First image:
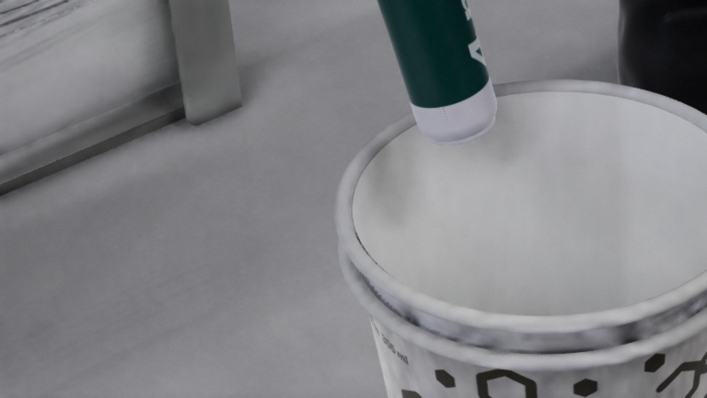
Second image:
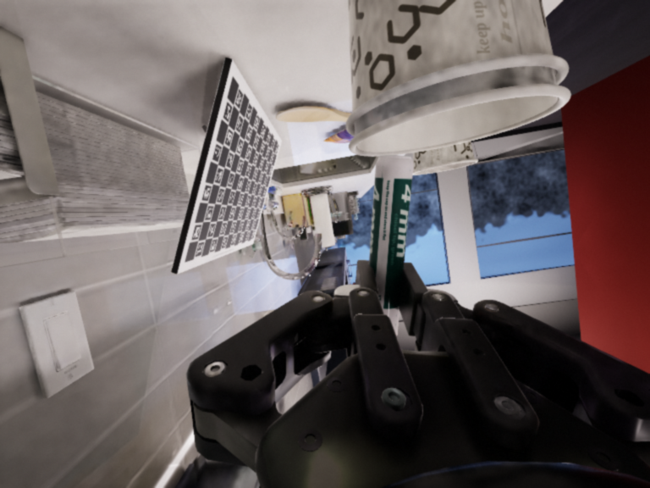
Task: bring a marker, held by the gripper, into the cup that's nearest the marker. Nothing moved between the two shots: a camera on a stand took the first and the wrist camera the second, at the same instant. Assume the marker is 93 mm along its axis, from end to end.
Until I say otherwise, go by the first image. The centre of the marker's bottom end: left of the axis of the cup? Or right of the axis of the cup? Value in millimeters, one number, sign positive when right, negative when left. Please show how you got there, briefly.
Leading end at (461, 127), cup at (545, 191)
Gap along the axis ≈ 6.0 mm
Pushed straight in, it lands at (463, 151)
Its miss has a component of 80.7 px left
Scale that way ≈ 4.7 px/mm
Offset = 80.7 / 4.7 = 17.2 mm
Final answer: -17.2
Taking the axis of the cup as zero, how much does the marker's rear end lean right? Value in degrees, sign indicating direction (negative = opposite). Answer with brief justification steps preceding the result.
Leading end at (461, 127)
30 mm back along its center line: (423, 4)
If it were straight, that would be at (454, 5)
The difference has a component of 31.6 px left
At about 4.82 px/mm, that's 31.6 / 4.82 = 6.6 mm
Its rear end leans asin(6.6 / 30) = 13° that way, so its leading end points right
Final answer: -13
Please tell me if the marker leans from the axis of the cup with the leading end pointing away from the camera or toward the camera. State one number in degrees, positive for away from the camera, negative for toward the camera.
-5
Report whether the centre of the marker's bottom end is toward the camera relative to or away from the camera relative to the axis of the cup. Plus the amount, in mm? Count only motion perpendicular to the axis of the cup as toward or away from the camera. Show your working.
The first image: leading end at (461, 127), cup at (545, 191)
The second image: leading end at (395, 156), cup at (446, 132)
Let g be the gap along the axis, d the offset away from the first image's camera, and s the offset to the right in the first image
s ≈ -17.2 mm
In the first image it looks 14.2 mm out along the axis: 0.82 g + 0.57 d + 0.01 s = 14.2
In the second image it looks 5.1 mm out along the axis: 0.98 g - 0.15 d - 0.09 s = 5.1
Solving: g = 6.1 mm, d = 16.4 mm
Final answer: away, 16.4 mm
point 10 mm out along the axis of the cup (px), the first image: (544, 151)
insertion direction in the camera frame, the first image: [0.08, 0.82, 0.57]
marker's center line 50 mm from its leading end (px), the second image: (386, 257)
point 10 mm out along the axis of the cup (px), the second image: (448, 154)
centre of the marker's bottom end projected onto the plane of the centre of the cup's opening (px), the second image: (393, 143)
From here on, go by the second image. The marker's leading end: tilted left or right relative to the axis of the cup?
right
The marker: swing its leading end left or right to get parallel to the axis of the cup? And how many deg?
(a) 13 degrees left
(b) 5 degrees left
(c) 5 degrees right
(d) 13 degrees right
a
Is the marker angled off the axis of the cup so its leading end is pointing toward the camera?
yes
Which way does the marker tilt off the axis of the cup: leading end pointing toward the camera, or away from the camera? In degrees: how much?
toward, 4 degrees
